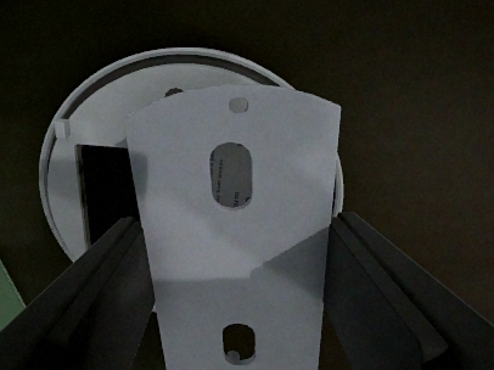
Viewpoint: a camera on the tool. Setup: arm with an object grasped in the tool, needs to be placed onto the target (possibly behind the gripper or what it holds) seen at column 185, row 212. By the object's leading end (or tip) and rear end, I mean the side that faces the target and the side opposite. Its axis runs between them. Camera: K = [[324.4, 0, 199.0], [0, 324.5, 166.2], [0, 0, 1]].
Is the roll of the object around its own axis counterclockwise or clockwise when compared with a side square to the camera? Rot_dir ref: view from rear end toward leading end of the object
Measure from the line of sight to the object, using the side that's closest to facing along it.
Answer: Clockwise
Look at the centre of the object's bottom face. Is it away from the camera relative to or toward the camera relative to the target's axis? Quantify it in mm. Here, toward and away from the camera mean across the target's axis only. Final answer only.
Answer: Toward, 3 mm
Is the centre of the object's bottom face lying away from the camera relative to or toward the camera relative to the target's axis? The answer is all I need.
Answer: Toward
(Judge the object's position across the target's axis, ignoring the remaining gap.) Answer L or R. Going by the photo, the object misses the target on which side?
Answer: R
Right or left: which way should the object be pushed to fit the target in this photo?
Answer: It should be pushed to the left.
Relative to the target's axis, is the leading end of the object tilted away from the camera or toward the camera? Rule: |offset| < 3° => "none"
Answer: none
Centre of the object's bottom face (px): x=235, y=257
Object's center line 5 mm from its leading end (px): x=235, y=270
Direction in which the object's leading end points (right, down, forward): [0.08, -0.39, 0.92]
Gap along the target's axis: 24 mm
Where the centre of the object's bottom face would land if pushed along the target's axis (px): x=233, y=209
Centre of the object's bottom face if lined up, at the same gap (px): x=174, y=260
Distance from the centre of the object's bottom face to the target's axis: 16 mm
